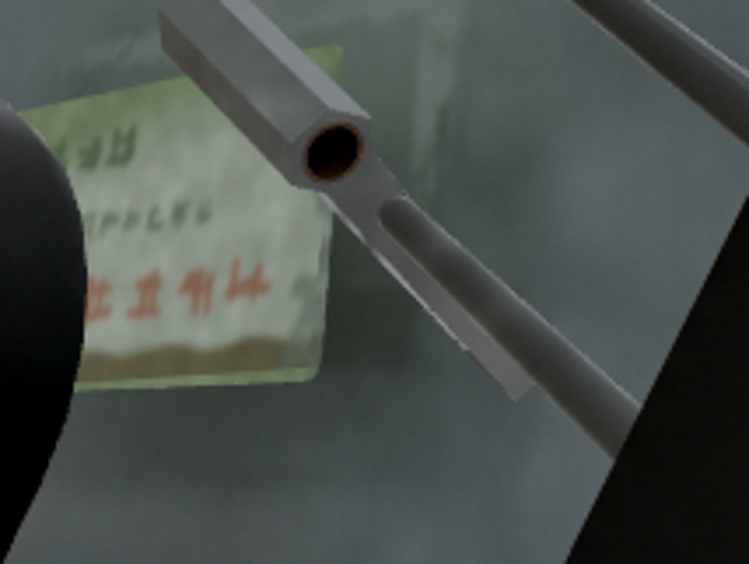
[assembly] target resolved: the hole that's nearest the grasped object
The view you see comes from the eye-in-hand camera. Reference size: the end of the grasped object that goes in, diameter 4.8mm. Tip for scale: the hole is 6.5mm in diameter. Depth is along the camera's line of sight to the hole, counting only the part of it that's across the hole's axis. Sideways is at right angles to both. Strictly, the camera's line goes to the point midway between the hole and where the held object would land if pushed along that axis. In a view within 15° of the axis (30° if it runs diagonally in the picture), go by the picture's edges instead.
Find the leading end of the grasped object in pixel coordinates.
x=392, y=211

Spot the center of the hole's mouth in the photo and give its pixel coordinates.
x=333, y=152

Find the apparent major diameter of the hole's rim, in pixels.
58 px

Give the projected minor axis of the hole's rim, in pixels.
44 px

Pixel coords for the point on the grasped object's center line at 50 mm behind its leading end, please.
x=580, y=389

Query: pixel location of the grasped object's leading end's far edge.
x=404, y=223

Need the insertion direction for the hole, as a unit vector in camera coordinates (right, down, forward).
[-0.56, -0.45, 0.70]

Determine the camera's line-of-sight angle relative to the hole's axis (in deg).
39°

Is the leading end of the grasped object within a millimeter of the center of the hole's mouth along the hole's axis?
no

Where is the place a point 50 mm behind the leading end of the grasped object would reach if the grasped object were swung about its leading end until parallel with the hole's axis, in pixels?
x=637, y=456

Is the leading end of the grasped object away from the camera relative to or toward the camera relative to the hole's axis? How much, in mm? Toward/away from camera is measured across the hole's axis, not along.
toward, 0.3 mm

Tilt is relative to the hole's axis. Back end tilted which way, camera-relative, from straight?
Toward the camera.

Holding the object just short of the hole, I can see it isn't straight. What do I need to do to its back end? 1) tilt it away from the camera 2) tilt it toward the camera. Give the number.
1

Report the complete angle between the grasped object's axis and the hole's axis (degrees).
13°
